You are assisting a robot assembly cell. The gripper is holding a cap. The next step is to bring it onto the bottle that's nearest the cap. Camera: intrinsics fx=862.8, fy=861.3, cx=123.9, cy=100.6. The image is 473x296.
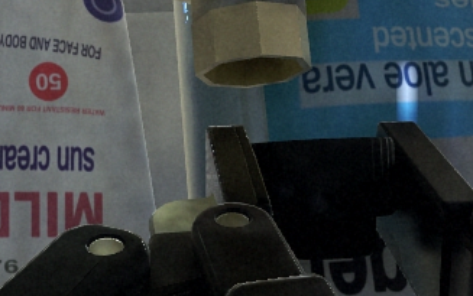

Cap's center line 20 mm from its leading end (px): (322, 251)

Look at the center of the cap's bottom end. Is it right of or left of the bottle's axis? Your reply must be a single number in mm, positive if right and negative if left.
10.0

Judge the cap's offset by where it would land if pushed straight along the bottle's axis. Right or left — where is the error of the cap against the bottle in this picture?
Right
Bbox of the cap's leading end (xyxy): [240, 136, 393, 146]
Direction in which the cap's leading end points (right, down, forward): [-0.04, -0.99, 0.10]
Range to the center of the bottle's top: 16.6 cm
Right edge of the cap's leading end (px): (393, 138)
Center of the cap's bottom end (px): (315, 141)

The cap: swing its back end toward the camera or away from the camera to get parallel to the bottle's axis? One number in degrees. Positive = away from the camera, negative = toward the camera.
-9
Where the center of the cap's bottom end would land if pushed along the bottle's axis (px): (307, 66)
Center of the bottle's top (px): (253, 72)
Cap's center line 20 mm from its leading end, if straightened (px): (327, 251)

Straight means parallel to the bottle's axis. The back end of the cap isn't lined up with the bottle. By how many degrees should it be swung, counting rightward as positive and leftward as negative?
+2°

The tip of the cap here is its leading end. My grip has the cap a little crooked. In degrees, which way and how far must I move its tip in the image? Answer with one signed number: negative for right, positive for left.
2°
